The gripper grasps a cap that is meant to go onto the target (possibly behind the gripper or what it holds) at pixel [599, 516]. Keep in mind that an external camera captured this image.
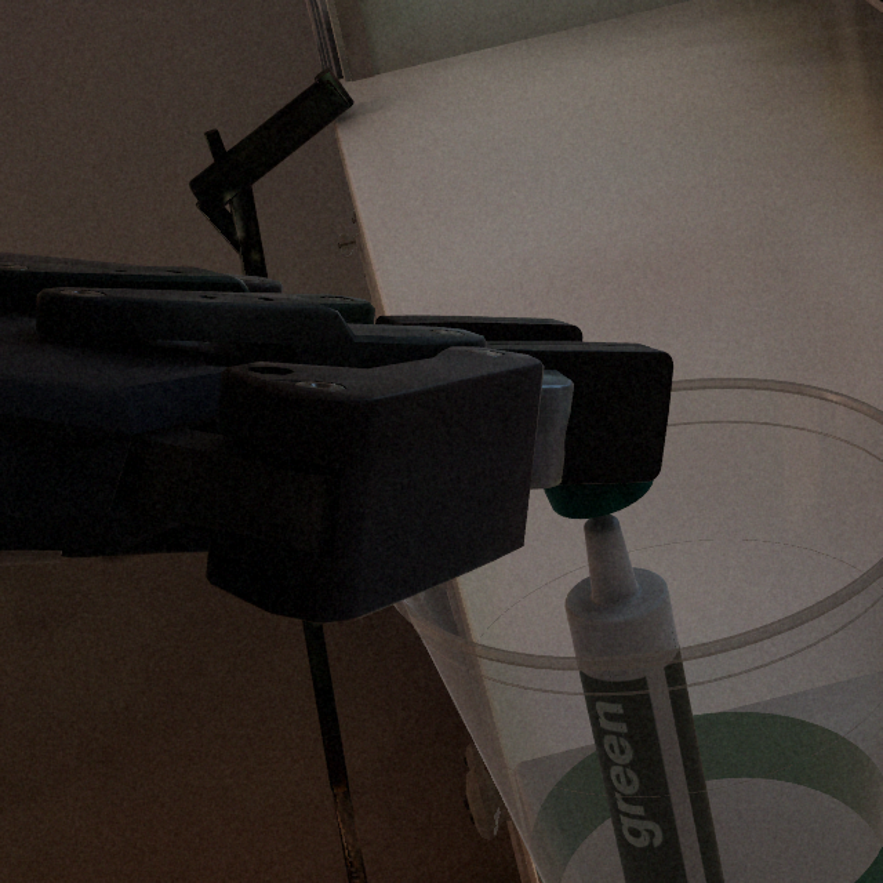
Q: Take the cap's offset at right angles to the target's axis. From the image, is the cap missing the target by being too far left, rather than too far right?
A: No
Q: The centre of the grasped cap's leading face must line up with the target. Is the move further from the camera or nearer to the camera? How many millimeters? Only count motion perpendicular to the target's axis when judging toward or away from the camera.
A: nearer, 1 mm
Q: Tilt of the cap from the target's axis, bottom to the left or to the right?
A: right
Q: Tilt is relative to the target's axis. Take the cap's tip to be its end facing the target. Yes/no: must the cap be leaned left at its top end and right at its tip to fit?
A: no
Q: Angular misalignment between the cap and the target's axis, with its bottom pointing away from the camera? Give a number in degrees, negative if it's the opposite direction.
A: 2
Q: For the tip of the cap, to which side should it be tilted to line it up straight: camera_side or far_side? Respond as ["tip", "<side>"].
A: ["tip", "camera_side"]
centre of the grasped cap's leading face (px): [603, 492]
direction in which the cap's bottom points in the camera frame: [0.36, 0.81, 0.46]
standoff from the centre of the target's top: 4 mm
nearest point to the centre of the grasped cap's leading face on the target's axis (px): [596, 497]
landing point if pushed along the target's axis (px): [607, 510]
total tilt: 9°
